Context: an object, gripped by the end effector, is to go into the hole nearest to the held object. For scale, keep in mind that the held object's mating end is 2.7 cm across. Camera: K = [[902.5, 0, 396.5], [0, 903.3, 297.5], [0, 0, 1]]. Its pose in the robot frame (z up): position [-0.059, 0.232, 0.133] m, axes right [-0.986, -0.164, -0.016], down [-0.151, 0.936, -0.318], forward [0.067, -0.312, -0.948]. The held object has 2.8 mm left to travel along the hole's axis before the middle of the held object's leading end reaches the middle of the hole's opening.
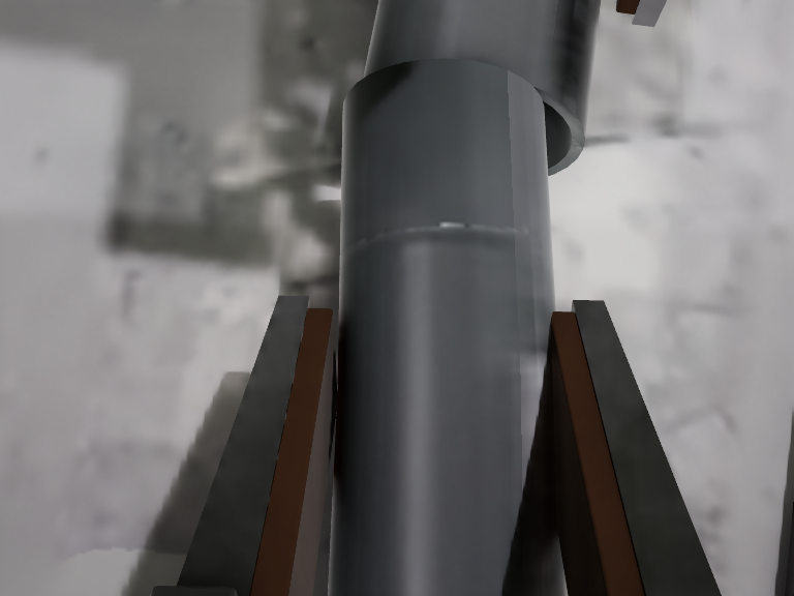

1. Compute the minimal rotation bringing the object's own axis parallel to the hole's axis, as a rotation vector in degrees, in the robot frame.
[0, 0, -8]
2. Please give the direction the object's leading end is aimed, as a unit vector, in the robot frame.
[0.14, -0.99, 0.01]
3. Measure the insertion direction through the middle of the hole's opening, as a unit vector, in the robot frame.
[0.00, -1.00, 0.02]
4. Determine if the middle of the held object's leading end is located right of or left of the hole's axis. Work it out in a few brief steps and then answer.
Leading end at (442, 114), hole at (469, 130)
Gap along the axis ≈ 2.8 mm
Pushed straight in, it lands at (446, 95)
Its miss has a component of 28.3 px left
Scale that way ≈ 7.17 px/mm
Offset = 28.3 / 7.17 = 3.9 mm
Final answer: Left
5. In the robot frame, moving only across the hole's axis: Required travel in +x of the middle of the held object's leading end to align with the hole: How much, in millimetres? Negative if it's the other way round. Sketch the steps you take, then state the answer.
Move right ≈ 3.9 mm, along [-1.00, 0.00, -0.03]
Move away from the camera ≈ 8.6 mm, along [0.03, -0.02, -1.00]
x: 3.9 × -1.0 + 8.6 × 0.03 = -3.6 mm
Final answer: -3.6
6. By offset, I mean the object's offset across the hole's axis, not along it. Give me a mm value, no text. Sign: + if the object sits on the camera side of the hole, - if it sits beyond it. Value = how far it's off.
8.6
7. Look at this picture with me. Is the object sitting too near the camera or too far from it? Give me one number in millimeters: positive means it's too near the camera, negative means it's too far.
+8.6 mm
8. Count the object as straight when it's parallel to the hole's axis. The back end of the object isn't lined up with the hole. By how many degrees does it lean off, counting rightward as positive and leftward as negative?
+8°
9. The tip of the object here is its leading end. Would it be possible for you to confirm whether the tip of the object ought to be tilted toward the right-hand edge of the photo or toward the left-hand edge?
It ought to be tilted toward the right-hand edge.
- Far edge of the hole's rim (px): (460, 174)
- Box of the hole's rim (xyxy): [370, 74, 572, 176]
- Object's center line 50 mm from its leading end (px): (437, 493)
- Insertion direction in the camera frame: [0.16, -0.94, 0.29]
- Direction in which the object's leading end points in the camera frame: [0.03, -0.95, 0.31]
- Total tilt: 8°
